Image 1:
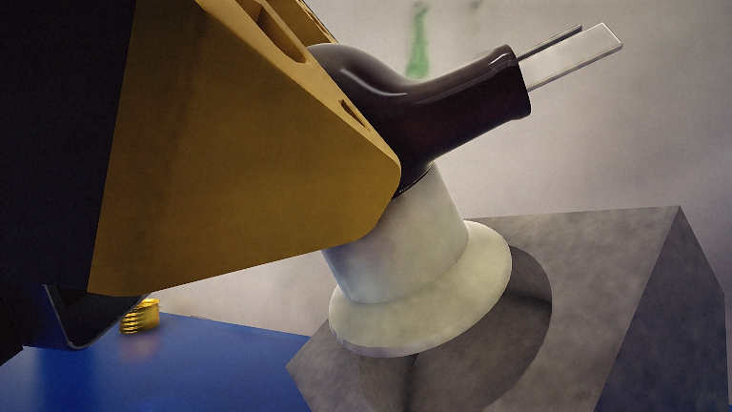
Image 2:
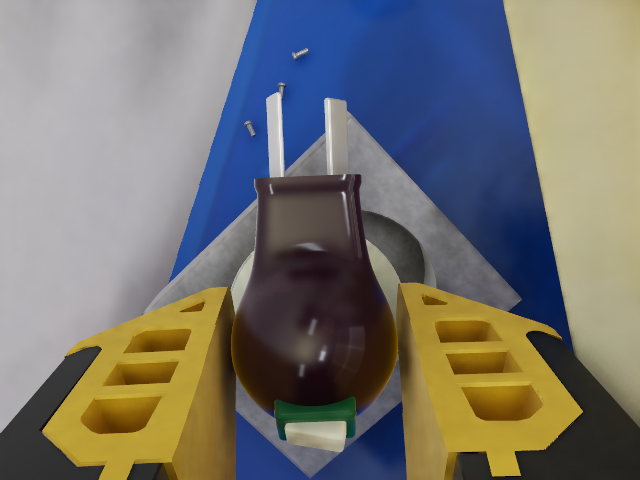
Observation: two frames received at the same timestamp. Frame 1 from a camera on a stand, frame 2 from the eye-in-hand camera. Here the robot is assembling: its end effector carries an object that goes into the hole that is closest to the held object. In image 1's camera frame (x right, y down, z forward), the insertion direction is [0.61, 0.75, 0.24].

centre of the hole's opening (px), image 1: [441, 316]
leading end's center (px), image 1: [414, 279]
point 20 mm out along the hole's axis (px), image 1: [391, 255]
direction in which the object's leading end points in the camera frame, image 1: [0.44, 0.85, 0.30]
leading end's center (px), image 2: [316, 313]
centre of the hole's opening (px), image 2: [349, 294]
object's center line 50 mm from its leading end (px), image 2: [313, 353]
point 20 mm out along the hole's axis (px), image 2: [353, 320]
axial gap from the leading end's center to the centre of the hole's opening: 6.4 mm
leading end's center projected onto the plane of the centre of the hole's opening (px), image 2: [317, 305]
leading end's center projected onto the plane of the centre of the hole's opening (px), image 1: [428, 296]
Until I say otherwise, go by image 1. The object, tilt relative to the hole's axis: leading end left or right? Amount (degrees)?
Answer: left, 11°
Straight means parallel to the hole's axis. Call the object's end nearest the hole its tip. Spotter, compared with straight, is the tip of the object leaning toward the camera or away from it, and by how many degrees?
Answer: Away from the camera, 4°
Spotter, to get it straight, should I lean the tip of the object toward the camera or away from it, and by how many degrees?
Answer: Toward the camera, 4°
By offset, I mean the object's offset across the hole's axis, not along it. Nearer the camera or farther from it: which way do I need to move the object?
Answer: Nearer the camera.
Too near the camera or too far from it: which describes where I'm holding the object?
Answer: Too far from it.
